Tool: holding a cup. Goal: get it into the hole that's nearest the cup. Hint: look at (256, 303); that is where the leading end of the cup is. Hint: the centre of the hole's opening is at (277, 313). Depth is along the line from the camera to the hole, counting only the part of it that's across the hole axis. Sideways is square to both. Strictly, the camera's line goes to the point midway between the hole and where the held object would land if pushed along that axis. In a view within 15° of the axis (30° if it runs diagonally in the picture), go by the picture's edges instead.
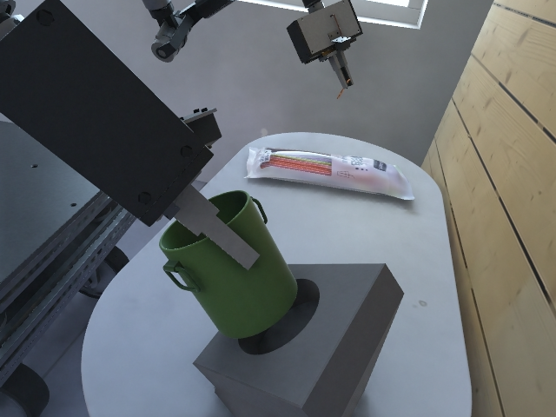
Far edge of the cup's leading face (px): (243, 285)
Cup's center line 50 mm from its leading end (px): (228, 258)
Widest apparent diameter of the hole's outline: 99 px
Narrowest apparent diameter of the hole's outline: 52 px
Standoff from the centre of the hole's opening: 8.2 mm
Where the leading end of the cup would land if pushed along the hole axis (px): (262, 309)
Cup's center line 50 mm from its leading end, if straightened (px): (221, 260)

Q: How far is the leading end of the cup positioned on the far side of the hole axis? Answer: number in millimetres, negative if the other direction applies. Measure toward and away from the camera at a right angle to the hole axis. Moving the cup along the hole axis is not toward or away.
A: 21.4

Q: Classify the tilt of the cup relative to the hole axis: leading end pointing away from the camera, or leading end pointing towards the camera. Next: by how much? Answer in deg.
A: Away, 5.2°

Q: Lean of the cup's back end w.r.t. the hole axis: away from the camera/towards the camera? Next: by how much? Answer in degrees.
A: Towards, 5.2°

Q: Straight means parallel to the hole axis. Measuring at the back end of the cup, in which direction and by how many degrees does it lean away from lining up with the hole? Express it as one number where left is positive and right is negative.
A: -6.2°

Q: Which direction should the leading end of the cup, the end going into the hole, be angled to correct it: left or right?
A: right

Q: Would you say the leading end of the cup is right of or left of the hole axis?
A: Left

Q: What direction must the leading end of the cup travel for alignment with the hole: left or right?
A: Right
